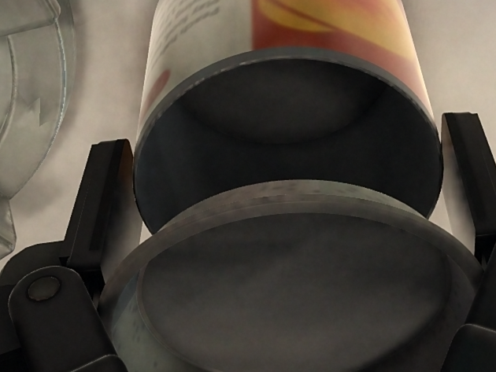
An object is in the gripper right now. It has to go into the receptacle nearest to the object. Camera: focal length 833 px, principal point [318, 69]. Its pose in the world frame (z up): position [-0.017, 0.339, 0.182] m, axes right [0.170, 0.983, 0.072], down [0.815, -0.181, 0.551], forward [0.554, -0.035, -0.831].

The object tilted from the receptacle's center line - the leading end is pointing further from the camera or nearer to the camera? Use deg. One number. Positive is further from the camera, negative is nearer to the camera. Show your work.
If it were straight, the object would be seen about 48° from end-on
It's seen about 53° from end-on
Its rear end leans 53 - 48 = 5° further from the camera, so its leading end points nearer to the camera
Answer: -5
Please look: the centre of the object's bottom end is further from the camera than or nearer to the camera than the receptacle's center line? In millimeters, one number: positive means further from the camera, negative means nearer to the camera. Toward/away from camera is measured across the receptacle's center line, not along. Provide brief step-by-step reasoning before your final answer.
Leading end at [295, 291], receptacle at [290, 185]
Gap along the axis ≈ 26.3 mm
Pushed straight in, it lands at [289, 190]
Its miss has a component of 4.4 px further from the camera
Scale that way ≈ 3.75 px/mm
Offset = 4.4 / 3.75 = 1.2 mm
Answer: 1.2
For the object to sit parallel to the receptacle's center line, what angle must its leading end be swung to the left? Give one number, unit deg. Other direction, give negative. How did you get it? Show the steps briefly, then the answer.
Leading end at [295, 291]
10 mm back along its center line: [297, 340]
If it were straight, that would be at [298, 337]
The difference has a component of 1.1 px to the left
At about 6.05 px/mm, that's 1.1 / 6.05 = 0.2 mm
Its rear end leans asin(0.2 / 10) = 1° that way, so its leading end points to the right
Answer: 1
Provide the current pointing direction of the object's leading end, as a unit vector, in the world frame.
[-0.08, 0.03, -1.00]
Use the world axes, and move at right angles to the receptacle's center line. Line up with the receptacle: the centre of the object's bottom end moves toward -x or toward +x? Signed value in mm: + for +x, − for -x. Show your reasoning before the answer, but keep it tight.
Move to the right ≈ 0.3 mm, along [0.14, 0.99, 0.00]
Move further from the camera ≈ -1.2 mm, along [0.99, -0.14, 0.00]
x: 0.3 × 0.14 + -1.2 × 0.99 = -1.1 mm
Answer: -1.1
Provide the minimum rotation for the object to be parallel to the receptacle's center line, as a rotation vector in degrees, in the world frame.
[-2, -4, 0]
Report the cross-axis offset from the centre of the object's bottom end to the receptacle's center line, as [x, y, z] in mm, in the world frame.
[-1.1, 0.4, 0.0]
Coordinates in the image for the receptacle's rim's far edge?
[296, 289]
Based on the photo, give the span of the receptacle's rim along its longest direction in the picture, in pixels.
303
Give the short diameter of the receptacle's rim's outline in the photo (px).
229
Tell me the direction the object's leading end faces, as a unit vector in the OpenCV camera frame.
[-0.05, -0.62, 0.78]
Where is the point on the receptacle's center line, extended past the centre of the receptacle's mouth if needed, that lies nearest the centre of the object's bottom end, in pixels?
[296, 286]
